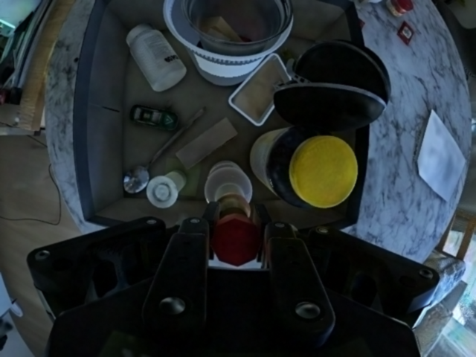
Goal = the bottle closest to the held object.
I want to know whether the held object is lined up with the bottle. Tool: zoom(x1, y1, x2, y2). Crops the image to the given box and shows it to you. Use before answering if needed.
zoom(190, 170, 290, 270)
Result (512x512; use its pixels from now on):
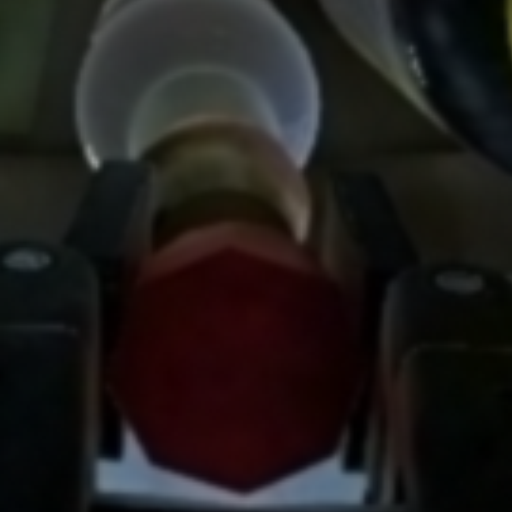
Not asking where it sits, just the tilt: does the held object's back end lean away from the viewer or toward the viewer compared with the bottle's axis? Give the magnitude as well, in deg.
Toward, 9°
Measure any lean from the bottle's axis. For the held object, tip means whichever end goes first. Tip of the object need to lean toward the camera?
Yes
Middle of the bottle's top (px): (224, 259)
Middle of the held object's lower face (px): (236, 332)
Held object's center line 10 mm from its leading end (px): (237, 360)
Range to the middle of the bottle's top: 13.4 cm
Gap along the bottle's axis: 20.7 mm
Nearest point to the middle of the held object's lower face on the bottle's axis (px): (237, 328)
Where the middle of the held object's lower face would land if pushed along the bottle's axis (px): (223, 263)
